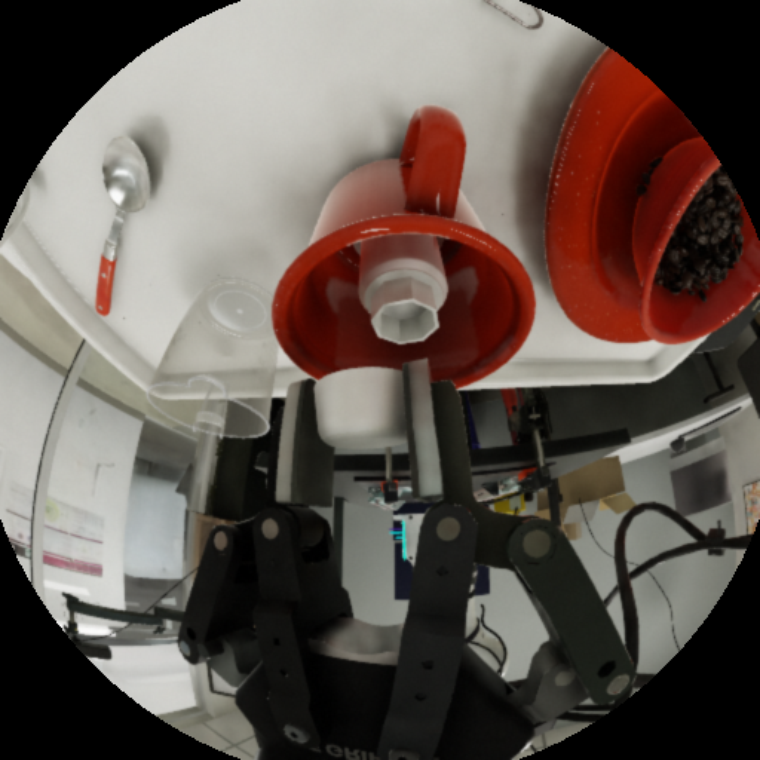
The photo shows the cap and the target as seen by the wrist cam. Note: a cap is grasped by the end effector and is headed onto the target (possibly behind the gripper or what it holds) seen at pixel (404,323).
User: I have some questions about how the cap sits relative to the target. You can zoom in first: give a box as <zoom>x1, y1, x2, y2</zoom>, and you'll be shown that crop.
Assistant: <zoom>220, 240, 470, 490</zoom>
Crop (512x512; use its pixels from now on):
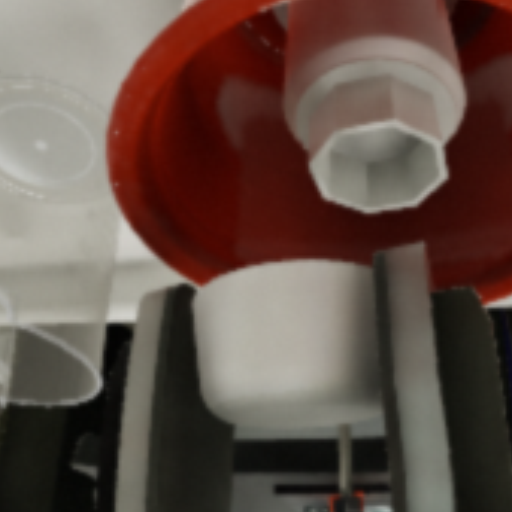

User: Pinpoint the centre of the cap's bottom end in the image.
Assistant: (298, 304)

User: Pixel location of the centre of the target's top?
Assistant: (378, 170)

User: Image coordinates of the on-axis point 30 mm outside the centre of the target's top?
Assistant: (387, 317)

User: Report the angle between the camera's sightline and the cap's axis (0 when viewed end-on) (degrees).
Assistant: 70

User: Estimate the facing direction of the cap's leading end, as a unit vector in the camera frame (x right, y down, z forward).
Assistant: [-0.07, -0.93, 0.37]

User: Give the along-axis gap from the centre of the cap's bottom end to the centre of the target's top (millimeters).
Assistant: 29

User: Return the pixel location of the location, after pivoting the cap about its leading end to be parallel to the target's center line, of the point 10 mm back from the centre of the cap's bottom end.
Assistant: (296, 366)

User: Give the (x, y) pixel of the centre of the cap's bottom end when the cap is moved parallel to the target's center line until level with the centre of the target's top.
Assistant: (302, 159)

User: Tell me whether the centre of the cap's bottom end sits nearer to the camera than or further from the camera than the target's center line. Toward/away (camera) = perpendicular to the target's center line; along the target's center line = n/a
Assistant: nearer

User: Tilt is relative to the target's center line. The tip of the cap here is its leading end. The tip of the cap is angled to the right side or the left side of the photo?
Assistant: It is angled to the left side.

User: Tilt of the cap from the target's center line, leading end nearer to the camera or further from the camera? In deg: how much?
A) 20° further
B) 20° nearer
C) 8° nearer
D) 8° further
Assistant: C

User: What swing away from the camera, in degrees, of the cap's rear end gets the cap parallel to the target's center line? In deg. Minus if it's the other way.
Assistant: -8

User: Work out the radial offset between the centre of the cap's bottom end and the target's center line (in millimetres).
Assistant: 14
